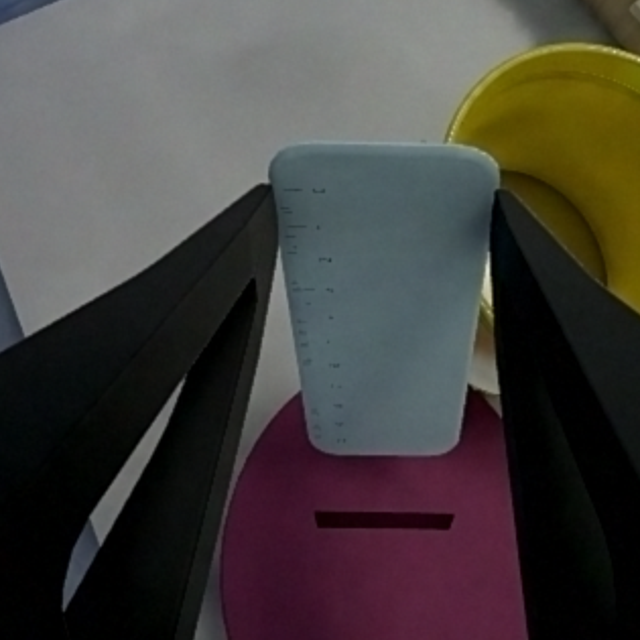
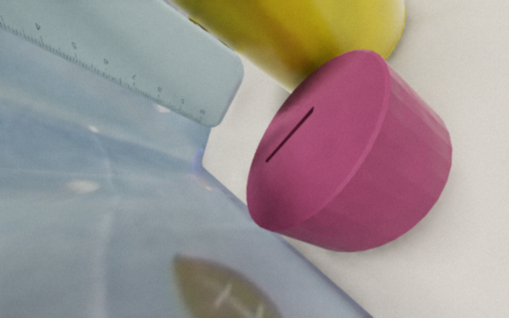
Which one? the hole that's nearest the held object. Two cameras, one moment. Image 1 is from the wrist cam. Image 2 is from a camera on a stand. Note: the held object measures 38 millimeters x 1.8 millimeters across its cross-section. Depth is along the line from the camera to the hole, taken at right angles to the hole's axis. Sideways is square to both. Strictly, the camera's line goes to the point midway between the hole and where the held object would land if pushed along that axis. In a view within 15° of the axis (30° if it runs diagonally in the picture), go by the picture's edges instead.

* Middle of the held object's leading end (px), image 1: (383, 453)
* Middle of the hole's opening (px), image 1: (383, 520)
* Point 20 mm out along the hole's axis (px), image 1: (382, 489)
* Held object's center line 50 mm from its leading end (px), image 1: (383, 361)
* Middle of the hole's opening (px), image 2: (286, 139)
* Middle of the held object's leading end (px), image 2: (231, 103)
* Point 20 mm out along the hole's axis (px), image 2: (253, 120)
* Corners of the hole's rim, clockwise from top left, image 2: (313, 106), (315, 109), (265, 164), (265, 160)
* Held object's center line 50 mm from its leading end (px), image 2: (106, 32)
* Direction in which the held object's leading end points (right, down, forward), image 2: [0.85, 0.39, 0.34]
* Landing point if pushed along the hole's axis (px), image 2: (286, 135)
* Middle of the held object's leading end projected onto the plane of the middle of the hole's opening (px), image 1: (385, 507)

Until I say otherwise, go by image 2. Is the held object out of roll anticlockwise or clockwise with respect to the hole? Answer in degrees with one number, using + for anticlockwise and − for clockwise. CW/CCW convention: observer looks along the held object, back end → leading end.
1

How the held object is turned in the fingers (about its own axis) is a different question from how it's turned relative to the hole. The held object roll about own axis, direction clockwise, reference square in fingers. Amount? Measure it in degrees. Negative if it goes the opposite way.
-1

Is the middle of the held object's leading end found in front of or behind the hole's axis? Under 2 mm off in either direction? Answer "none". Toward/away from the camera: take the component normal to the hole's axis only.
Behind

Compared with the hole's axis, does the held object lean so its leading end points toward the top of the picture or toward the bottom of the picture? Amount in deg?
0 deg

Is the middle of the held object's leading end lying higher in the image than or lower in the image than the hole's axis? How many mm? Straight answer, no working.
Higher, 1.5 mm
